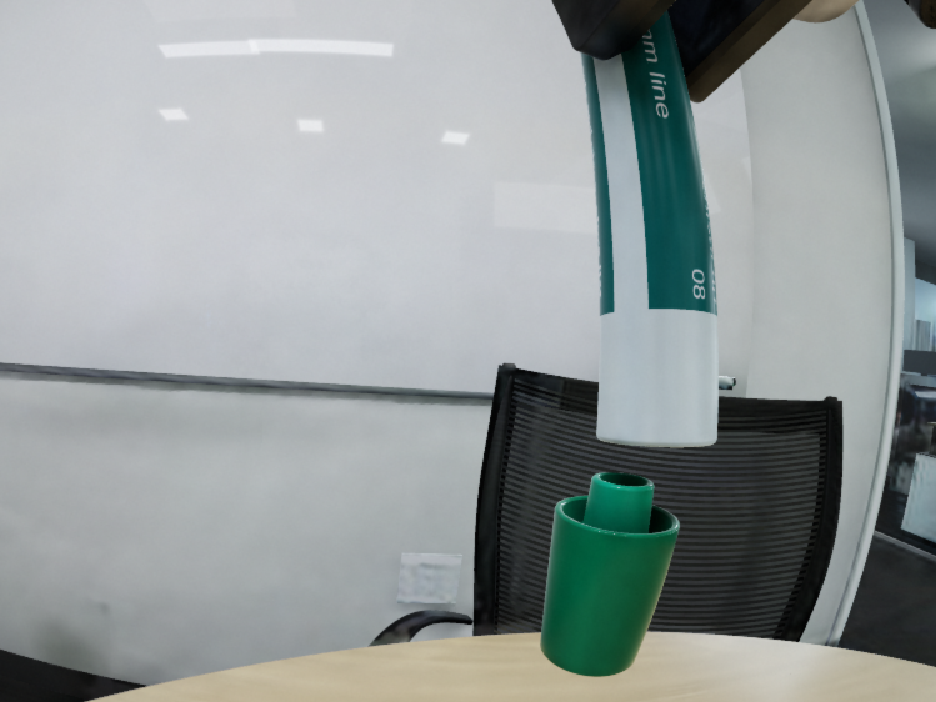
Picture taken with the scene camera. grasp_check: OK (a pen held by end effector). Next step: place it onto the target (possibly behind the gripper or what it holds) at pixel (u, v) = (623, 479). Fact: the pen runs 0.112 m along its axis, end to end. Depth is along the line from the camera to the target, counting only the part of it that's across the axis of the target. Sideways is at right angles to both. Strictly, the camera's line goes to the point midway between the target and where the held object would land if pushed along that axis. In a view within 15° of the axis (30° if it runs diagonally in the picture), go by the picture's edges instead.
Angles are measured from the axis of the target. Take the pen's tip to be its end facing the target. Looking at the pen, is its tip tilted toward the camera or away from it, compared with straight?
toward
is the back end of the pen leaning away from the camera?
yes
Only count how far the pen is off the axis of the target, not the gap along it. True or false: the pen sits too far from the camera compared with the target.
True
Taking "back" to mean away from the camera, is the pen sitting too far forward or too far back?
too far back
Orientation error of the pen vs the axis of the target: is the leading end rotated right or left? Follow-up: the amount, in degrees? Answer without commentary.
Right, 5 deg
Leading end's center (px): (656, 441)
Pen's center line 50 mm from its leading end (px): (641, 117)
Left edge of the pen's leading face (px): (596, 439)
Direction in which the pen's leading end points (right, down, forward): [-0.03, 1.00, -0.02]
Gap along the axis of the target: 0.53 cm
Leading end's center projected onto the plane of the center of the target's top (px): (650, 477)
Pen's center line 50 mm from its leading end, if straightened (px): (666, 106)
